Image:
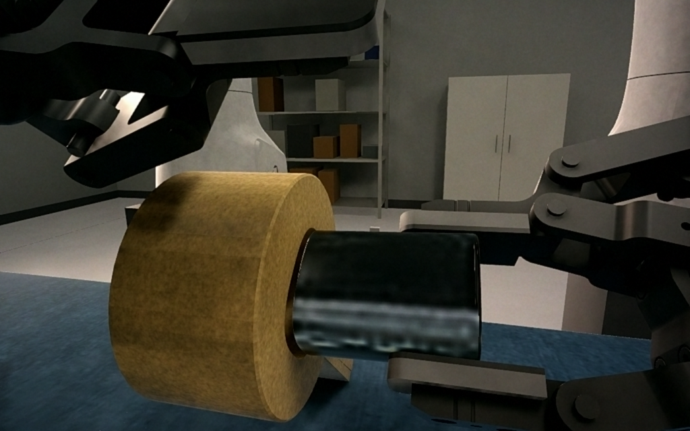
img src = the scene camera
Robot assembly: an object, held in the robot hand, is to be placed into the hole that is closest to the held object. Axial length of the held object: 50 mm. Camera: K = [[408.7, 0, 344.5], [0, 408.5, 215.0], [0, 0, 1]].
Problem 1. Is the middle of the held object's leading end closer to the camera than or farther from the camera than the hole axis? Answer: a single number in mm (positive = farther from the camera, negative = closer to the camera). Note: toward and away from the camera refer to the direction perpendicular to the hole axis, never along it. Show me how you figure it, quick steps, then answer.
Leading end at (314, 291), hole at (307, 292)
Gap along the axis ≈ 1.9 mm
Pushed straight in, it lands at (308, 290)
Its miss has a component of 0.4 px farther from the camera
Scale that way ≈ 0.95 px/mm
Offset = 0.4 / 0.95 = 0.4 mm
So: 0.4
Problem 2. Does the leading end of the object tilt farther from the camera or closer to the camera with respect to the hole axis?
farther
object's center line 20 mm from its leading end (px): (376, 294)
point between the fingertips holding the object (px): (416, 299)
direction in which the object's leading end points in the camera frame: [-0.97, -0.01, 0.26]
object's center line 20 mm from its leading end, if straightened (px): (376, 296)
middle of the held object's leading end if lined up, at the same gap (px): (313, 292)
